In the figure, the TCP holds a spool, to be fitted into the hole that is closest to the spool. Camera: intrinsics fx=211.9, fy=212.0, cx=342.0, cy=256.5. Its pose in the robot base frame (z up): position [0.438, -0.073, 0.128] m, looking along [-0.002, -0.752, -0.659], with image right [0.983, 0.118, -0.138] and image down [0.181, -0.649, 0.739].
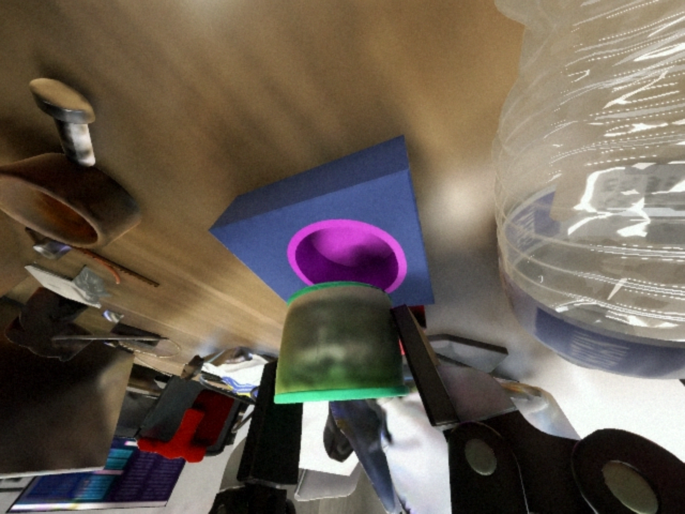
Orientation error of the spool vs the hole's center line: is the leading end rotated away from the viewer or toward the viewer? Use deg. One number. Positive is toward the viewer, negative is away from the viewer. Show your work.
If it were straight, the spool would be seen about 62° from end-on
It's seen about 67° from end-on
Its back end leans 67 - 62 = 5° away from the viewer, so its leading end points toward the viewer
So: 5
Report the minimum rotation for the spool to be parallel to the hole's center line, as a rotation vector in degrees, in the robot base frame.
[-4, -11, 0]
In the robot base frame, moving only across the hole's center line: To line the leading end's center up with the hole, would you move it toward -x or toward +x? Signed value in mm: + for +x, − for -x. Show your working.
Move to the right ≈ -0.1 mm, along [1.00, 0.03, 0.00]
Move away from the viewer ≈ -9.2 mm, along [0.03, -1.00, 0.00]
x: -0.1 × 1.0 + -9.2 × 0.03 = -0.4 mm
So: -0.4
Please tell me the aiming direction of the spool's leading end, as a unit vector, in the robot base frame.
[-0.19, 0.07, -0.98]
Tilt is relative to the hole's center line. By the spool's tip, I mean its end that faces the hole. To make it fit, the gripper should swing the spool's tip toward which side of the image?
Right
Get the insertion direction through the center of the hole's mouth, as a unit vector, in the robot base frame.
[0.00, 0.00, -1.00]
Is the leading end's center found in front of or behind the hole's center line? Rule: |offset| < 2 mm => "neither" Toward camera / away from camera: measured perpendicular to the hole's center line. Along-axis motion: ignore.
Behind
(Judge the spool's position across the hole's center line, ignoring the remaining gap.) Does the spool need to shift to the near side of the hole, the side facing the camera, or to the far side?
near
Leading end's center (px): (340, 306)
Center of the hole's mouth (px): (346, 268)
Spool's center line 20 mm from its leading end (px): (342, 352)
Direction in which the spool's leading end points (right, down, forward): [-0.04, -0.81, 0.59]
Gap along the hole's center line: 16.0 mm
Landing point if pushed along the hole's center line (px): (345, 279)
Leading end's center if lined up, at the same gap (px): (342, 296)
